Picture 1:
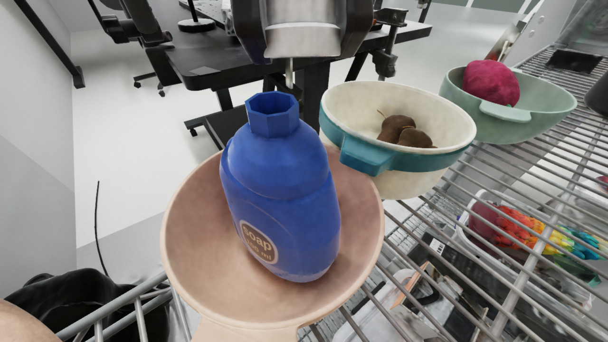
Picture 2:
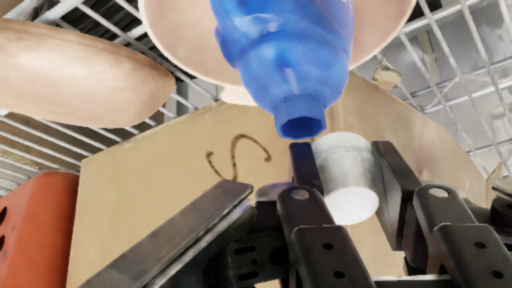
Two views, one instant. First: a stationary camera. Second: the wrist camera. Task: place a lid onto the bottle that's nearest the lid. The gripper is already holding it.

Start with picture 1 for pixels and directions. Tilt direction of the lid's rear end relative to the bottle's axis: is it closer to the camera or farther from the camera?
farther

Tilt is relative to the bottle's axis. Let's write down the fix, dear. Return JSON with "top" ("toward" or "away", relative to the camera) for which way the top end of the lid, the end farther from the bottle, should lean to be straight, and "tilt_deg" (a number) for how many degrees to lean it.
{"top": "toward", "tilt_deg": 18}

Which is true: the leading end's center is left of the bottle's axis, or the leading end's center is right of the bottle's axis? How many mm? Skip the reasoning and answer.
11.1 mm right

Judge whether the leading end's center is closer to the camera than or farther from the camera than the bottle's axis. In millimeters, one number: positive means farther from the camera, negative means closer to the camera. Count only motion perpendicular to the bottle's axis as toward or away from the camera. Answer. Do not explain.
2.4

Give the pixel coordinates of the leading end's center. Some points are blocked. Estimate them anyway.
[302, 57]

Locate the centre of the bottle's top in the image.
[271, 102]

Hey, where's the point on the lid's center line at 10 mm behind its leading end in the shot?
[301, 18]

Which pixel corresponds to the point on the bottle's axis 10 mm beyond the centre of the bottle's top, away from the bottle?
[268, 73]

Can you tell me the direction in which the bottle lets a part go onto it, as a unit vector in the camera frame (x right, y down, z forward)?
[-0.01, 0.69, 0.72]

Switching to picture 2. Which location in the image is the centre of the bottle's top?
[301, 127]

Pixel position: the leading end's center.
[337, 156]

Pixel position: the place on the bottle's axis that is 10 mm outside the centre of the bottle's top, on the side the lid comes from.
[304, 151]

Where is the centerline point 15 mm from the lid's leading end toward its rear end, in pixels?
[344, 188]

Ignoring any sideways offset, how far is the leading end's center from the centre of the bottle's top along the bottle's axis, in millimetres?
14.0 mm

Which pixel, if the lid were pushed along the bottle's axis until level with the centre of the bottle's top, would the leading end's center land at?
[331, 122]

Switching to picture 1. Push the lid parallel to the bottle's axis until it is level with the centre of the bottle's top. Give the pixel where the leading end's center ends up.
[301, 98]

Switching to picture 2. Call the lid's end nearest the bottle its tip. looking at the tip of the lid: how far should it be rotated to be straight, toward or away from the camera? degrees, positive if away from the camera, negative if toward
-18°

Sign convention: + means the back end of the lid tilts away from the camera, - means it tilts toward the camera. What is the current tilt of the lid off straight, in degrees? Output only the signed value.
-18
